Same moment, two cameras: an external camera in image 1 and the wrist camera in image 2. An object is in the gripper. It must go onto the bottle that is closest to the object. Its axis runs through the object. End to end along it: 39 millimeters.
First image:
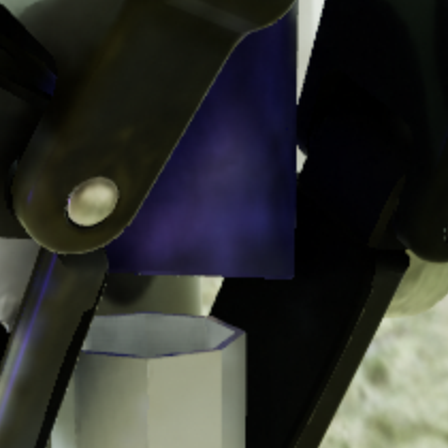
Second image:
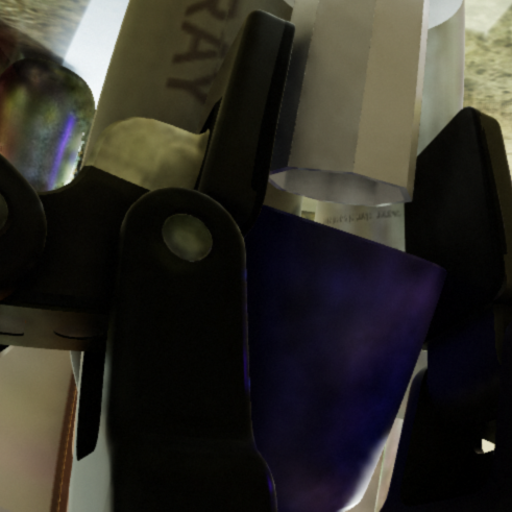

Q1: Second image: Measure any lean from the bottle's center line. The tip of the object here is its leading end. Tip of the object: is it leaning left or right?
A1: Right.

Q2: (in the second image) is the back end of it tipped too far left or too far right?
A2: left

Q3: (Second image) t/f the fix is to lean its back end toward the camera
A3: true

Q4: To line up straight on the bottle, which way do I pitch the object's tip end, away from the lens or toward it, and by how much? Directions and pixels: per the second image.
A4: Away from the lens, 4°

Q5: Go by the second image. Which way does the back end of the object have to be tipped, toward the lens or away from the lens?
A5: Toward the lens
